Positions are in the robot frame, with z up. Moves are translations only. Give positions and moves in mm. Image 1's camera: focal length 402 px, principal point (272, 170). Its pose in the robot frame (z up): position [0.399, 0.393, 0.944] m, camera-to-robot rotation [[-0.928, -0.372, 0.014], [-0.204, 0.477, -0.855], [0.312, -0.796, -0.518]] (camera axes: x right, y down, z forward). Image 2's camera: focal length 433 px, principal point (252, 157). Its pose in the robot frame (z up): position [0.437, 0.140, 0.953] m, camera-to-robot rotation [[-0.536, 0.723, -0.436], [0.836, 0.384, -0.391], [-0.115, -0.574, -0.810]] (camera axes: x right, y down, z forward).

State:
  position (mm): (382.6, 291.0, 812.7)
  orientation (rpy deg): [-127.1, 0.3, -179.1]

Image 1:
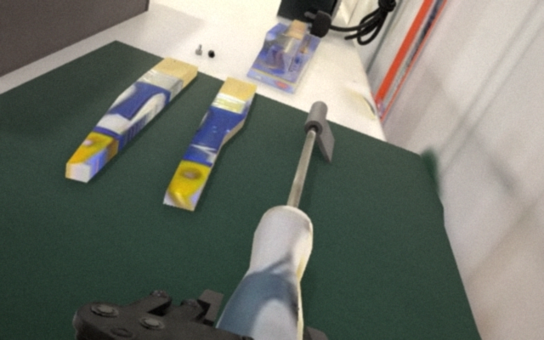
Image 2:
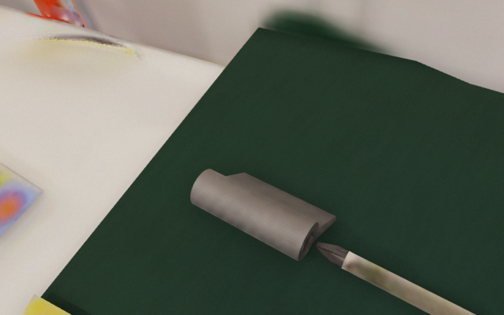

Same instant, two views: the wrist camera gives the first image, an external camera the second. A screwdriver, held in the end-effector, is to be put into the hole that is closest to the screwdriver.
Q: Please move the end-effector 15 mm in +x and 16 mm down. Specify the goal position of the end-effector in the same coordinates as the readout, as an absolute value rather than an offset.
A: (397.6, 291.0, 796.7)
